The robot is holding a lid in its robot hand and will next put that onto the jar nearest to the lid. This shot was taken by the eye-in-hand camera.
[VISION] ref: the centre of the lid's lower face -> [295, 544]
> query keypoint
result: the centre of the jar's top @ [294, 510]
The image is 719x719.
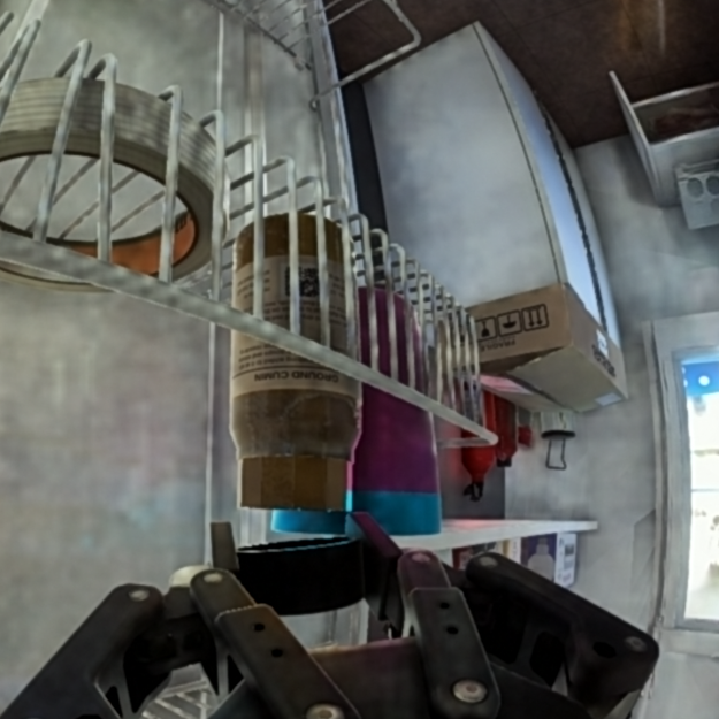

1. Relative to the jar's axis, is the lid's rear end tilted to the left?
No
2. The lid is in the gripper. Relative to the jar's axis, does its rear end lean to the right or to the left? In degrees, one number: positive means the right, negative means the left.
7.4
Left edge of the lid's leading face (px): [228, 549]
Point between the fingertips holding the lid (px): [289, 541]
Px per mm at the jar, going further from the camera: 0.0
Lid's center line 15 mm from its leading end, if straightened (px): [292, 589]
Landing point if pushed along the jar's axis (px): [296, 510]
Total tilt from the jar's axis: 7.4 deg
